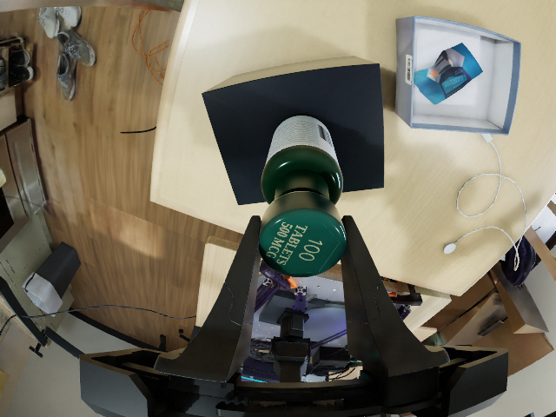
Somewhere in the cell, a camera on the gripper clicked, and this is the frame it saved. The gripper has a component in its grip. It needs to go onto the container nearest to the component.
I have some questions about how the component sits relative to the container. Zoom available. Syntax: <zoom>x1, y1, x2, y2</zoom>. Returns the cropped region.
<zoom>250, 190, 360, 300</zoom>
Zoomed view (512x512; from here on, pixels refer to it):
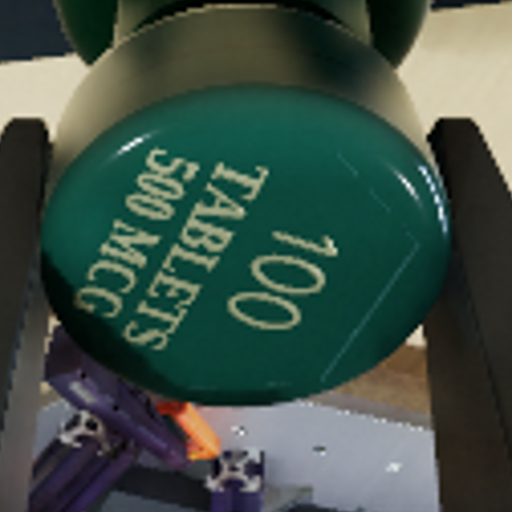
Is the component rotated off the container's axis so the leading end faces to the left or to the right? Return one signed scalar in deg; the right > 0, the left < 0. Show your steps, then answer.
Leading end at (238,165)
10 mm back along its center line: (243,223)
If it were straight, that would be at (237,230)
The difference has a component of 5.9 px to the right
At about 10.03 px/mm, that's 5.9 / 10.03 = 0.6 mm
Its rear end leans asin(0.6 / 10) = 3° that way, so its leading end points to the left
Answer: -3
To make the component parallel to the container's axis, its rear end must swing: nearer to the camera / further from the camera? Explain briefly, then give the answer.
If it were straight, the component would be seen about 40° from end-on
It's seen about 36° from end-on
Its rear end leans 40 - 36 = 4° nearer to the camera, so its leading end points further from the camera
Answer: further
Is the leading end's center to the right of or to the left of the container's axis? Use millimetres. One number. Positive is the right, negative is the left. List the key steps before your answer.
Leading end at (238,165), container at (242,103)
Gap along the axis ≈ 10.4 mm
Pushed straight on, it lands at (239,105)
Its miss has a component of 2.7 px to the left
Scale that way ≈ 8.84 px/mm
Offset = 2.7 / 8.84 = 0.3 mm
Answer: -0.3
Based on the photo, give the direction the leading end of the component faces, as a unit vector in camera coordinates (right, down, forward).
[0.03, -0.53, 0.85]
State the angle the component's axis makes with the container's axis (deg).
6
